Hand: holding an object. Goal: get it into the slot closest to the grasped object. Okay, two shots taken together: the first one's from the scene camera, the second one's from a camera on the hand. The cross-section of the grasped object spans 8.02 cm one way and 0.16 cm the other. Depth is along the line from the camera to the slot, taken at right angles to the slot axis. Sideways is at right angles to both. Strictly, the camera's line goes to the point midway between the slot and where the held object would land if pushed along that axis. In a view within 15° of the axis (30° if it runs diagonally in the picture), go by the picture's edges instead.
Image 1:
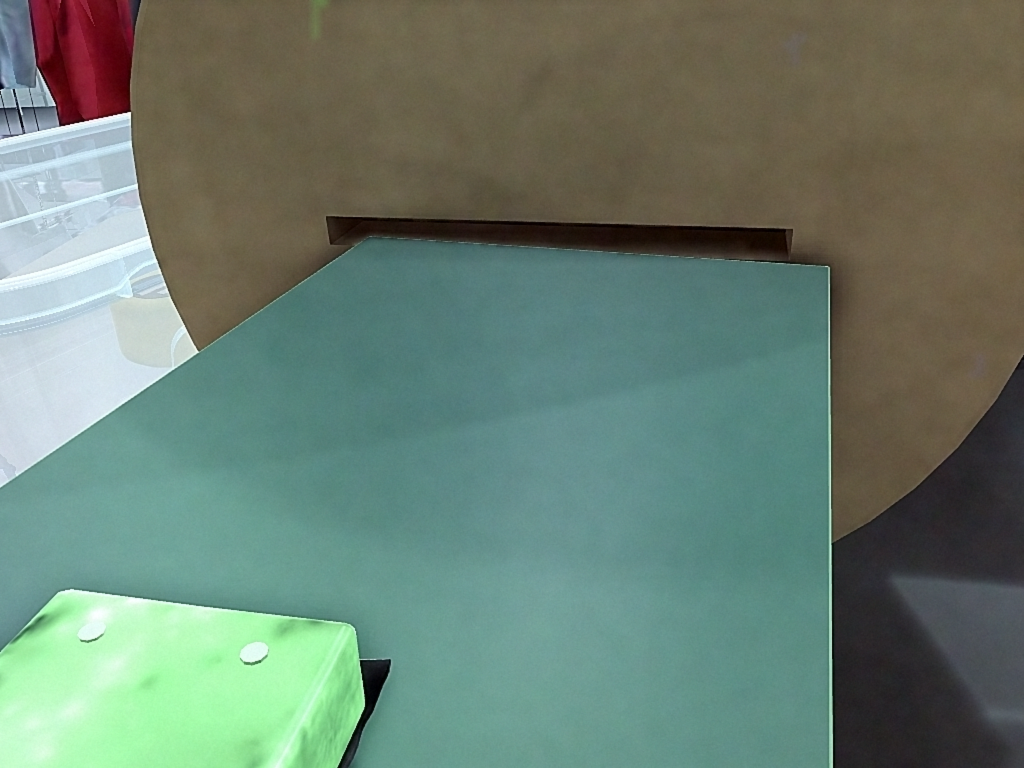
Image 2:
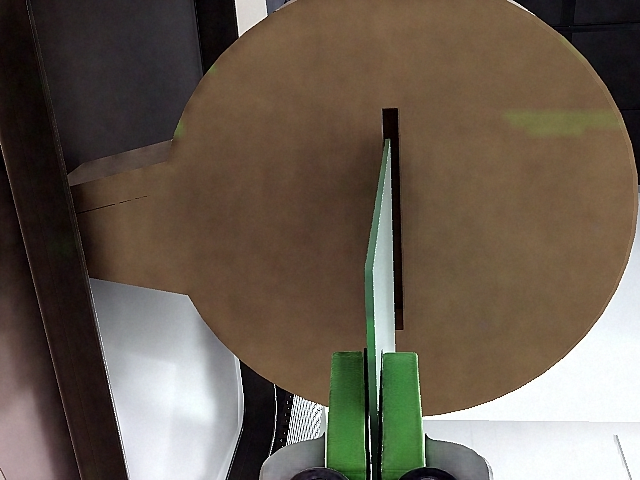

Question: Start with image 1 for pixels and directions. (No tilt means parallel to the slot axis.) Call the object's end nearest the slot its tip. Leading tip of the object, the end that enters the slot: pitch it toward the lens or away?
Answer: Away
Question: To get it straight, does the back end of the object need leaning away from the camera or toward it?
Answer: Toward the camera
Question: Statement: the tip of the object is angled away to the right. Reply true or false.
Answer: true
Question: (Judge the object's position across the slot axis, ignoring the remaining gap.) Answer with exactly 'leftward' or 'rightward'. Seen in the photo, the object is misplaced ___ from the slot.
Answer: rightward
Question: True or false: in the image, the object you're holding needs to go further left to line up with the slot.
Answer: True
